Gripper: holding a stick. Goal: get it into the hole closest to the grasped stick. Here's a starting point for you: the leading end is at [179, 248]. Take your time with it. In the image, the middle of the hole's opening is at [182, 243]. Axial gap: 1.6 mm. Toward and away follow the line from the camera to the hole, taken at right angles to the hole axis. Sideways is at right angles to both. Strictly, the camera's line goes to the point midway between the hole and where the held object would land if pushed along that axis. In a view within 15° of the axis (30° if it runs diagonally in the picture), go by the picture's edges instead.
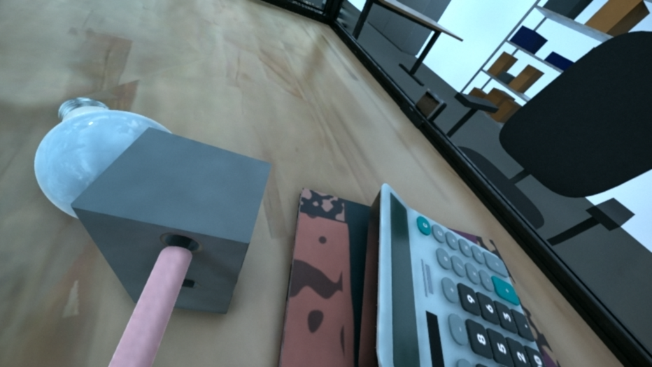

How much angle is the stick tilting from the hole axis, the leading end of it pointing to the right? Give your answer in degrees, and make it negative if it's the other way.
-4

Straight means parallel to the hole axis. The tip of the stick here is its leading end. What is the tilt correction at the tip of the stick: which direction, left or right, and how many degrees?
Right, 4°
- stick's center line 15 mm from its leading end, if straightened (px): [150, 304]

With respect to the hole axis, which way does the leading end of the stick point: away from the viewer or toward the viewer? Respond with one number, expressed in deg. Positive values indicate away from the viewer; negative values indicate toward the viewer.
-10

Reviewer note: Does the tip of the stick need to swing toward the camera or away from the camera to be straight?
The tip needs to swing 10° away from the camera.
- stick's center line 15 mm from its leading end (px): [155, 306]
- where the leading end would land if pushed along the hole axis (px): [181, 243]
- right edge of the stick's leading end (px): [193, 251]
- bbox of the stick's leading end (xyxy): [163, 244, 193, 252]
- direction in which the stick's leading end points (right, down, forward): [0.06, -0.83, 0.55]
